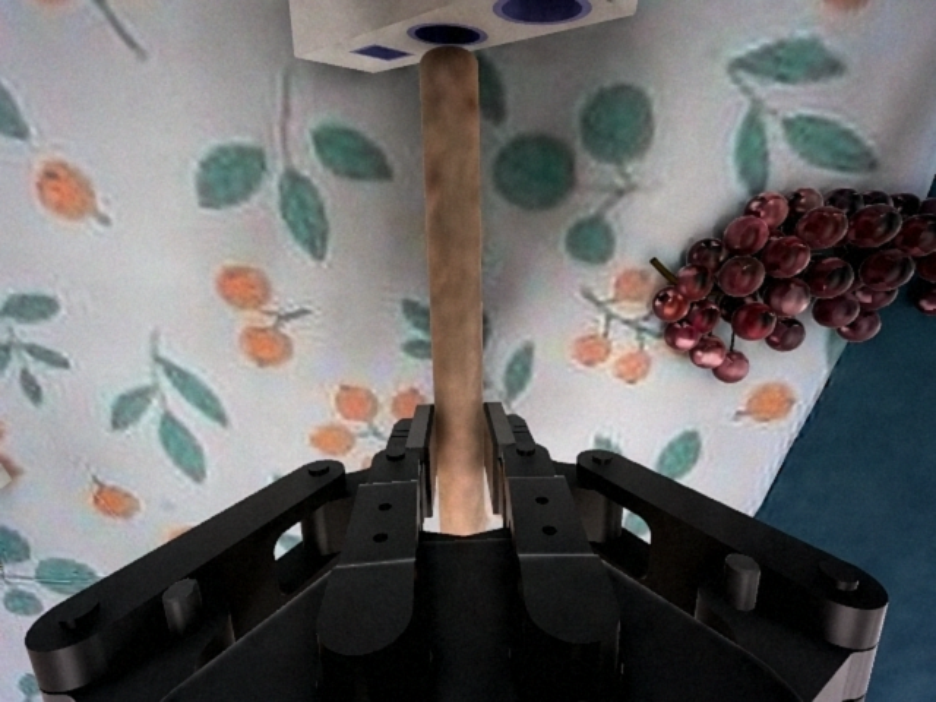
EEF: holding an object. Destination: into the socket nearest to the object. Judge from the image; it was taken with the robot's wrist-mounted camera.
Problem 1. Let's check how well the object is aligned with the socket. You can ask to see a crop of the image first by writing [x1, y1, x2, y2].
[260, 10, 600, 350]
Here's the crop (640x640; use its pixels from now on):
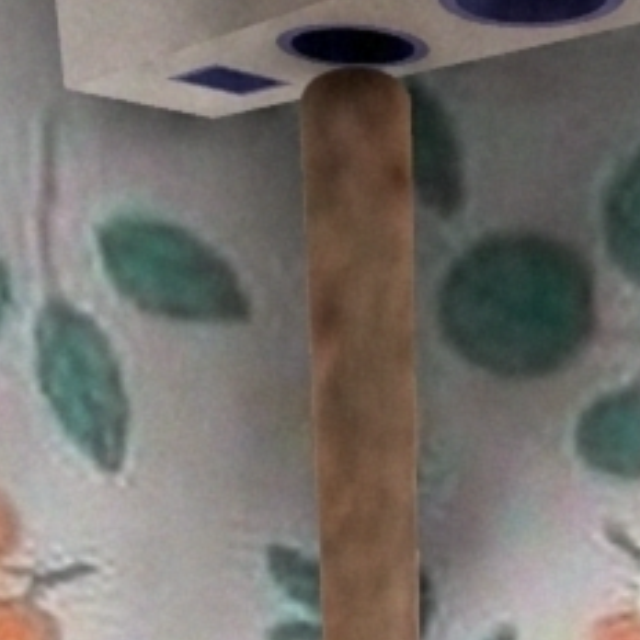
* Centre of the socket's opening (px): (353, 47)
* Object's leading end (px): (354, 74)
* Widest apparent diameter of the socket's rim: 125 px
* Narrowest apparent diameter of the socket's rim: 35 px
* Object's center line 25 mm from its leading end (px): (359, 252)
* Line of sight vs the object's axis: 70°
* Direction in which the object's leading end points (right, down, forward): [-0.02, -0.97, -0.25]
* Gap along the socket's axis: 2.1 mm
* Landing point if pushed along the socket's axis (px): (354, 58)
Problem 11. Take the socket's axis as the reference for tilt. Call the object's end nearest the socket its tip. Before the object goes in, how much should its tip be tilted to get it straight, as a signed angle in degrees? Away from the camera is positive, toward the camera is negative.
-8°
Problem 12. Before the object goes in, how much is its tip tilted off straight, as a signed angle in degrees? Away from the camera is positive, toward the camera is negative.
+8°
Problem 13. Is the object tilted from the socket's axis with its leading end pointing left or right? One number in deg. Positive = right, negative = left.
-3
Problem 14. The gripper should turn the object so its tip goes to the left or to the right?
So the tip goes to the right.
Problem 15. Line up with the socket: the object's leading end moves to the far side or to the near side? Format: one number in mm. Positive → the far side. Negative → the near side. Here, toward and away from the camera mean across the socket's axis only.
-5.6
